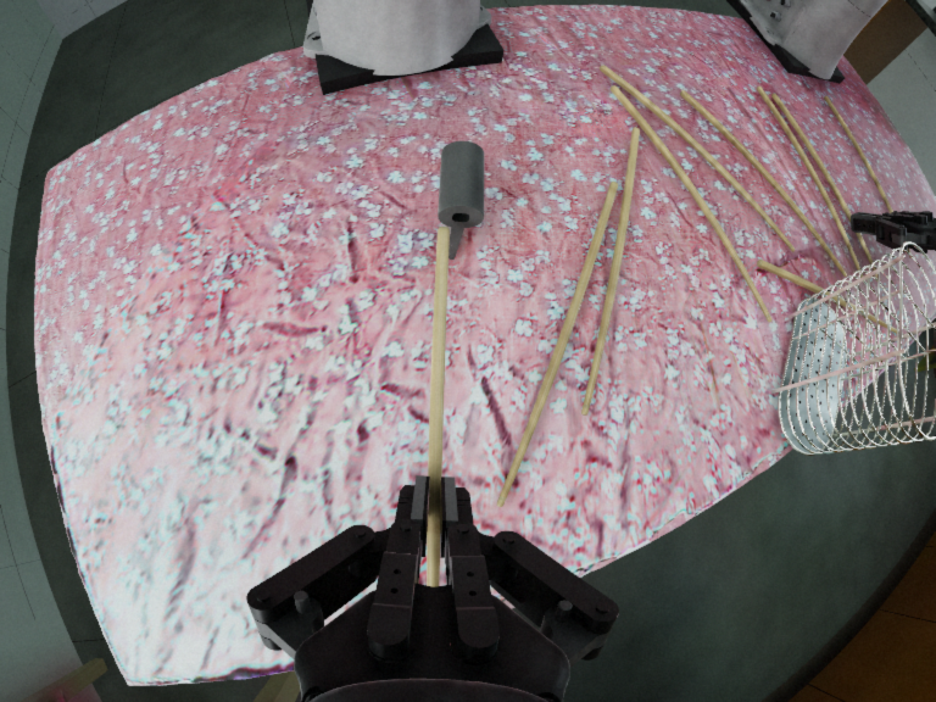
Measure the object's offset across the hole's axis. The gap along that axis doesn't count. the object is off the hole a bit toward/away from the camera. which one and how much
toward, 2.5 mm

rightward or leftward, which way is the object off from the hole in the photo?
leftward
